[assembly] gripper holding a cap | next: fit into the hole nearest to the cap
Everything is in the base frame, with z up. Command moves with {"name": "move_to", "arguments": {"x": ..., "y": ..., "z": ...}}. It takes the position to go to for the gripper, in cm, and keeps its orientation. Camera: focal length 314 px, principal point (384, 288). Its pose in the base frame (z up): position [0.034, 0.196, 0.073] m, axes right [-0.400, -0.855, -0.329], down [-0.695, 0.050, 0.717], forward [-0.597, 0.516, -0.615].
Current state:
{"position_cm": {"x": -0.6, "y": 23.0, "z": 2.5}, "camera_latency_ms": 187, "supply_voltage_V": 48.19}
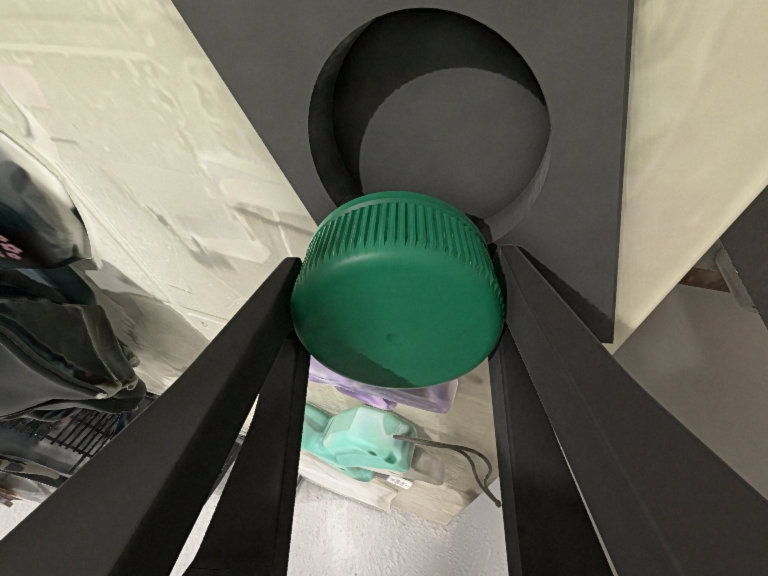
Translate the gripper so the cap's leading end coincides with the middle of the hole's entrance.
{"name": "move_to", "arguments": {"x": 1.6, "y": 21.9, "z": 1.7}}
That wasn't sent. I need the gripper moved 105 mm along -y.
{"name": "move_to", "arguments": {"x": -0.6, "y": 12.5, "z": 2.5}}
